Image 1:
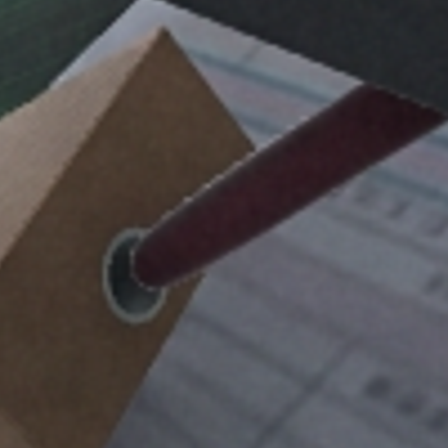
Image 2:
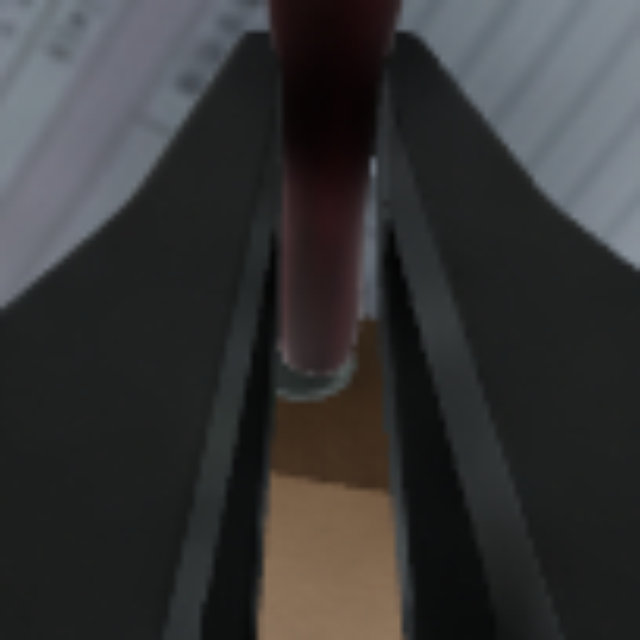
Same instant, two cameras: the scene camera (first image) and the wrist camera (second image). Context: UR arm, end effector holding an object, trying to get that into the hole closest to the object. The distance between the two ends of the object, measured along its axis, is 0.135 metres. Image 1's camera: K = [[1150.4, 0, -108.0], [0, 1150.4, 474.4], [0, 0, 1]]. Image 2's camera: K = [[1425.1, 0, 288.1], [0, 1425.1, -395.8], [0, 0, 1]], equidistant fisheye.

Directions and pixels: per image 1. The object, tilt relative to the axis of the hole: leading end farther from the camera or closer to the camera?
farther
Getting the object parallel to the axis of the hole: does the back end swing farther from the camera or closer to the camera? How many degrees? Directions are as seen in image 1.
8 degrees farther
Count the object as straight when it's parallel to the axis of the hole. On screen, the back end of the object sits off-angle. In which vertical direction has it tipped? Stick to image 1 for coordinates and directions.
Up
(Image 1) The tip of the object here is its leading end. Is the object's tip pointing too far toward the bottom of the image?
Yes
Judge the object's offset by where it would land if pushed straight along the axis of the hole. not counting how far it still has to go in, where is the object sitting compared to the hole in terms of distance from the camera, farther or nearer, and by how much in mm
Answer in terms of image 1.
nearer, 3 mm
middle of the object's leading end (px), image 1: (145,268)
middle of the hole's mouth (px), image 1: (136,275)
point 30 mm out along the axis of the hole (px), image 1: (350,201)
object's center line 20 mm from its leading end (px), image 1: (255,196)
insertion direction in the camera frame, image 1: [-0.53, 0.10, 0.84]
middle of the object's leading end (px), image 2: (315,359)
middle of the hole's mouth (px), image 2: (299,363)
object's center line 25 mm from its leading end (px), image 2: (320,265)
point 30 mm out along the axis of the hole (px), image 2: (302,199)
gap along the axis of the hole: 4 mm
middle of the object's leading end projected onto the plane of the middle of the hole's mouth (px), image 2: (315,379)
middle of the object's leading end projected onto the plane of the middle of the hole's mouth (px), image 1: (119,276)
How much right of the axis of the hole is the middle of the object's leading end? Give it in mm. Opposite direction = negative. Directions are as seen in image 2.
2
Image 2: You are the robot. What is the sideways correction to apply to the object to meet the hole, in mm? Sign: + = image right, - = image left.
-2 mm
